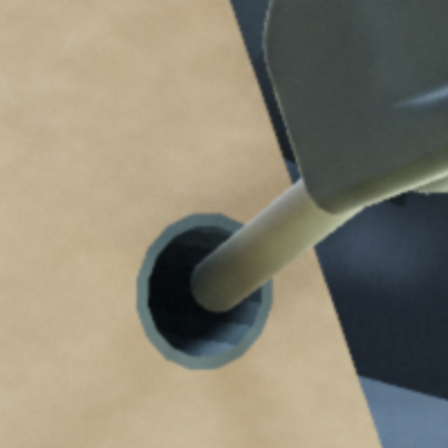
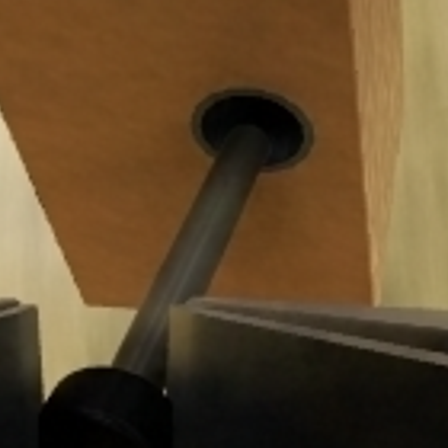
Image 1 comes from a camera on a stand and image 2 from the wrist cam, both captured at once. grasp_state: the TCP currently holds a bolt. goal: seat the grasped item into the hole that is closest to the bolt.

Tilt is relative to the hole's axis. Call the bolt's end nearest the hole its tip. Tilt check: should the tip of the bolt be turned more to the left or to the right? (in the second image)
left

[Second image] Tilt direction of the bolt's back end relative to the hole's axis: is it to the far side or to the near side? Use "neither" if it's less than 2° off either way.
Near side

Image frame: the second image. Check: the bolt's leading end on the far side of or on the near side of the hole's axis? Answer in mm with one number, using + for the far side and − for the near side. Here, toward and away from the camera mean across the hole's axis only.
0
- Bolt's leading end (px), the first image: [212, 288]
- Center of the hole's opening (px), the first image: [205, 291]
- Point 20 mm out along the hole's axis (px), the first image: [339, 311]
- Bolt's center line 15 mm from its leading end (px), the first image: [278, 236]
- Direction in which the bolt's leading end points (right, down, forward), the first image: [-0.33, 0.38, 0.86]
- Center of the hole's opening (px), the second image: [251, 132]
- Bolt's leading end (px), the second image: [250, 138]
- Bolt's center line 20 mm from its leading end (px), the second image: [197, 249]
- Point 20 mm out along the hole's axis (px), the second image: [214, 301]
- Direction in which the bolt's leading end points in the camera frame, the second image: [0.29, -0.56, 0.77]
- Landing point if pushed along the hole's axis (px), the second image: [252, 130]
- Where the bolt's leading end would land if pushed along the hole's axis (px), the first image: [205, 287]
